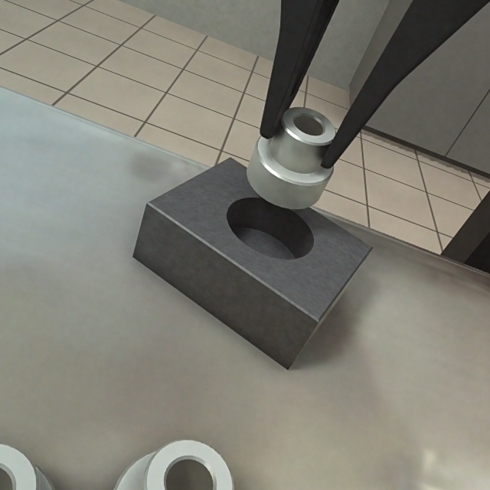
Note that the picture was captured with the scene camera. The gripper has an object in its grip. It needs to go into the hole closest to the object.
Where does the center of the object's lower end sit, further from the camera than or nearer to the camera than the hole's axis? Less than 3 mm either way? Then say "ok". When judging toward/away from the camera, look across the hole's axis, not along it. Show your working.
Leading end at [284, 179], hole at [270, 226]
Gap along the axis ≈ 12.6 mm
Pushed straight in, it lands at [272, 206]
Its miss has a component of 19.3 px further from the camera
Scale that way ≈ 1.46 px/mm
Offset = 19.3 / 1.46 = 13.2 mm
Answer: further
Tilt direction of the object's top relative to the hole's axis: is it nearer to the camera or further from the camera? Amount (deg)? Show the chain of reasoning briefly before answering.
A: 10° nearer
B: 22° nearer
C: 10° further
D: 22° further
If it were straight, the object would be seen about 61° from end-on
It's seen about 51° from end-on
Its top leans 61 - 51 = 10° nearer to the camera, so its leading end points further from the camera
Answer: A
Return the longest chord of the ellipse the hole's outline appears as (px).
93
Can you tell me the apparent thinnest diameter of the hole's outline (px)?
52
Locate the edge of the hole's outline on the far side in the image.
[281, 204]
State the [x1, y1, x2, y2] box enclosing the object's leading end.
[246, 153, 321, 209]
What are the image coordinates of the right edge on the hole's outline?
[313, 246]
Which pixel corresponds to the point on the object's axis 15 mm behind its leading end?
[298, 149]
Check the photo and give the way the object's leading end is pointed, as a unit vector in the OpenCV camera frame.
[-0.26, 0.62, 0.74]
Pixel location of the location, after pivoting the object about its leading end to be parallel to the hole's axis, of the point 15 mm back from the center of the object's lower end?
[300, 145]
